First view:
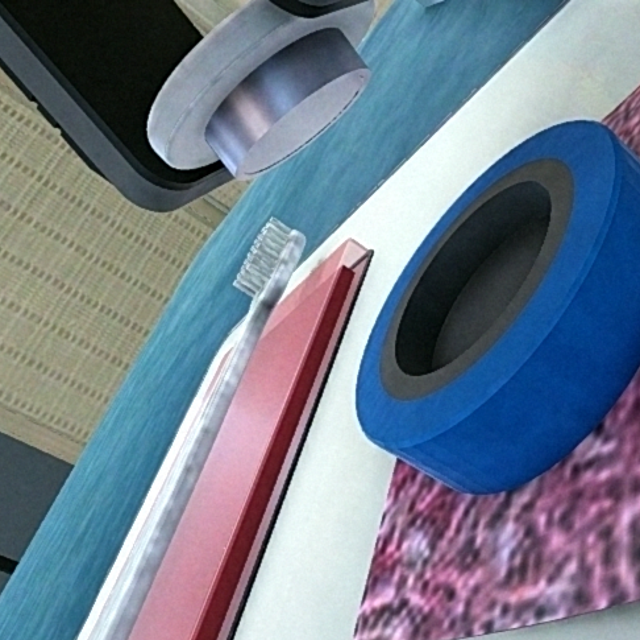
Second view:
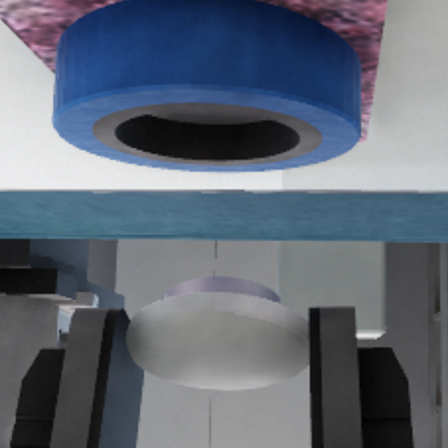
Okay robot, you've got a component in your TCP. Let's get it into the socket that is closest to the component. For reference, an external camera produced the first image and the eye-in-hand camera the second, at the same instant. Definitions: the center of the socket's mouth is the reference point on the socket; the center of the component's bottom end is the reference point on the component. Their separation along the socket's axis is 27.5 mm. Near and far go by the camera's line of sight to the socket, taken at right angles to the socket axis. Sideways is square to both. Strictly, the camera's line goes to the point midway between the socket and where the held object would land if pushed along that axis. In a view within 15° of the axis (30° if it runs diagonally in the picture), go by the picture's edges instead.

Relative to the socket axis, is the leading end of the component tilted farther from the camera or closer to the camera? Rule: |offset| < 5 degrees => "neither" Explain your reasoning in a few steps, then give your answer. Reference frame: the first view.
If it were straight, the component would be seen about 85° from end-on
It's seen about 102° from end-on
Its tail end leans 102 - 85 = 17° farther from the camera, so its leading end points closer to the camera
Answer: Closer
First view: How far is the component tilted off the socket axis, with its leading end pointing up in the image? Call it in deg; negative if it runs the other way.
-16
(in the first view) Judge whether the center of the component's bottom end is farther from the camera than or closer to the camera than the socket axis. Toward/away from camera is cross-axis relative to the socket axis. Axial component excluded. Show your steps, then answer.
The first view: leading end at (303, 126), socket at (466, 276)
The second view: leading end at (222, 306), socket at (208, 138)
Let g be the gap along the axis, d the offset away from the first view's camera, and s the offset downward in the first view
s ≈ -2.4 mm
In the first view it looks 24.6 mm out along the axis: 0.93 g + 0.38 d + 0.01 s = 24.6
In the second view it looks 3.2 mm across the axis (right is positive): -0.75 d - 0.66 s = 3.2
Solving: g = 27.4 mm, d = -2.2 mm
Answer: Closer
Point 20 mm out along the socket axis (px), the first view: (343, 183)
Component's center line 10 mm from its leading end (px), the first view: (245, 50)
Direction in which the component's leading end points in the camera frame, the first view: [0.60, 0.78, 0.18]
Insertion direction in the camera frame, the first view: [0.76, 0.50, 0.42]
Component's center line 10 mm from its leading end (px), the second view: (219, 364)
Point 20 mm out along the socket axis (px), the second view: (204, 259)
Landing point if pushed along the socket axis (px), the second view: (227, 138)
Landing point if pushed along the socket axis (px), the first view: (482, 265)
